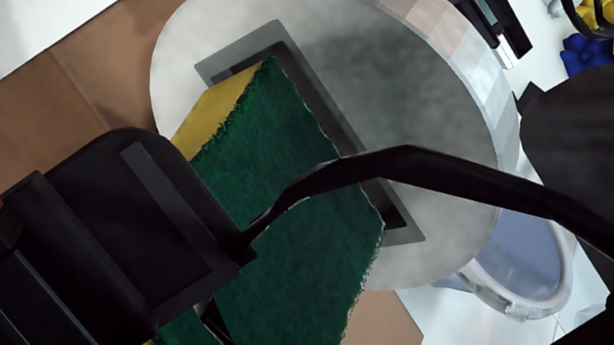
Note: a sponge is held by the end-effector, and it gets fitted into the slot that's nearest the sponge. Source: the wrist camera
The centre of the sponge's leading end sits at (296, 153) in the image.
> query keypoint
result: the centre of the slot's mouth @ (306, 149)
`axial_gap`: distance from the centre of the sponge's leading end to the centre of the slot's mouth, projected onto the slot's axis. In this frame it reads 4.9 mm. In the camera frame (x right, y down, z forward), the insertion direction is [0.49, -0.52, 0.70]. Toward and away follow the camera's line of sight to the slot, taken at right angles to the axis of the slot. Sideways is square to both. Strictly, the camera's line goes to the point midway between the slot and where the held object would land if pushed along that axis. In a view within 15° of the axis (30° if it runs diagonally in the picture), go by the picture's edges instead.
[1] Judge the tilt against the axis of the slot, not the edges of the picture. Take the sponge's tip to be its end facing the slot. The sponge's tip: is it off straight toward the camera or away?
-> Away, by 9°.
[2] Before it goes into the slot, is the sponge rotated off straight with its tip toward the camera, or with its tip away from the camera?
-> It's rotated with its tip away from the camera.
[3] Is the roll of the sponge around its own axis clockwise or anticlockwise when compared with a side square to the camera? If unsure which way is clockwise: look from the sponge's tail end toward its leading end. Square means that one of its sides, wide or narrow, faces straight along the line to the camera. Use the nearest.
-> Clockwise
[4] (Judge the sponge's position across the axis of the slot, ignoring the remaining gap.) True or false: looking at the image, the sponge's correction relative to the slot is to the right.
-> True
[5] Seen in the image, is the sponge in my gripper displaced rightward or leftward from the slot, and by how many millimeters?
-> Leftward, 2 mm
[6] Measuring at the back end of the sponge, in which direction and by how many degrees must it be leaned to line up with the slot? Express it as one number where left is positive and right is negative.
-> +4°
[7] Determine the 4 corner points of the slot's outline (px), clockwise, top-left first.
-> (208, 75), (283, 39), (408, 225), (325, 242)
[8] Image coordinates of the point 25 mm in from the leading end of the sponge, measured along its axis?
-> (271, 197)
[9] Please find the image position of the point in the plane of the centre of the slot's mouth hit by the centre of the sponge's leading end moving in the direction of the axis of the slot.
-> (303, 145)
